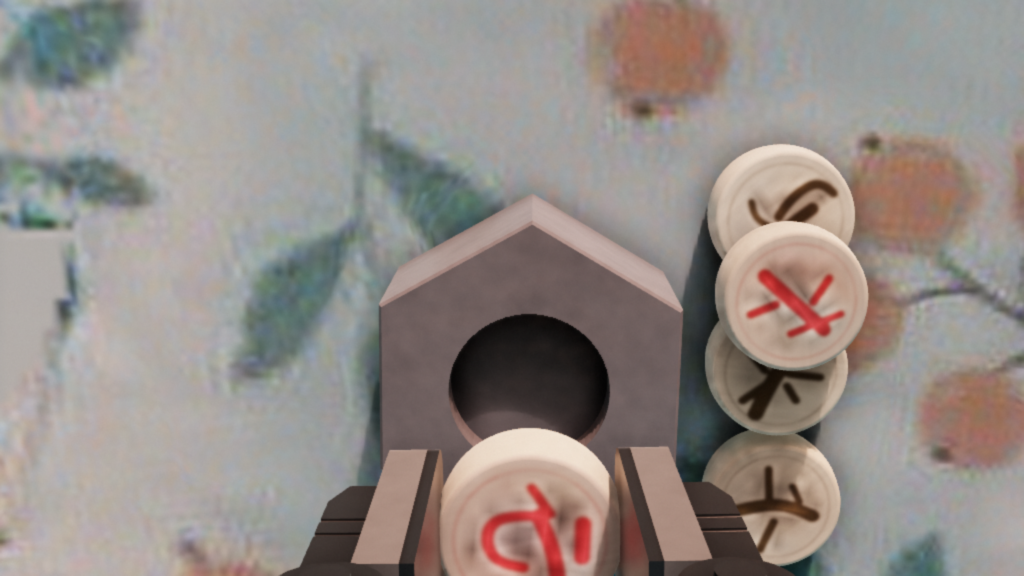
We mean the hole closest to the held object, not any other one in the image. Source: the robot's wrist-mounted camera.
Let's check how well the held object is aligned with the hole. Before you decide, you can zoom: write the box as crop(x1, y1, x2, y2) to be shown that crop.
crop(280, 126, 730, 576)
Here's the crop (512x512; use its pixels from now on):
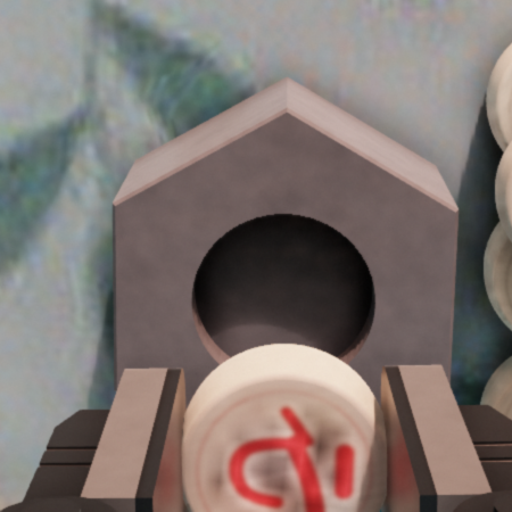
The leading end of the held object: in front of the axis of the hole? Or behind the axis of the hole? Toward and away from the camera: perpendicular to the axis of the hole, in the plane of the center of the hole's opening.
behind
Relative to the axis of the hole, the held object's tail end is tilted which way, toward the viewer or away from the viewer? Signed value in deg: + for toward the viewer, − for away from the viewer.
-0.2
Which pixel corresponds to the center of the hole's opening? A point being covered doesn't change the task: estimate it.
(283, 303)
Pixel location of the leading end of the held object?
(283, 436)
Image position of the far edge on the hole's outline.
(282, 389)
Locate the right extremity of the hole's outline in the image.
(375, 303)
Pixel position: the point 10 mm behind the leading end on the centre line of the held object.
(284, 472)
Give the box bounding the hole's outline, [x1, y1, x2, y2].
[191, 214, 375, 389]
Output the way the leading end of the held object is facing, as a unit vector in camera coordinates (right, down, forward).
[0.01, -0.23, 0.97]
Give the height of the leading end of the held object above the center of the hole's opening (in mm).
30 mm
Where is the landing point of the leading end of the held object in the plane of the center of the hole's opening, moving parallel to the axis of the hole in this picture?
(284, 350)
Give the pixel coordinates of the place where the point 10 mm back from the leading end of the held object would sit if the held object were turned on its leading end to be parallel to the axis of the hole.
(283, 472)
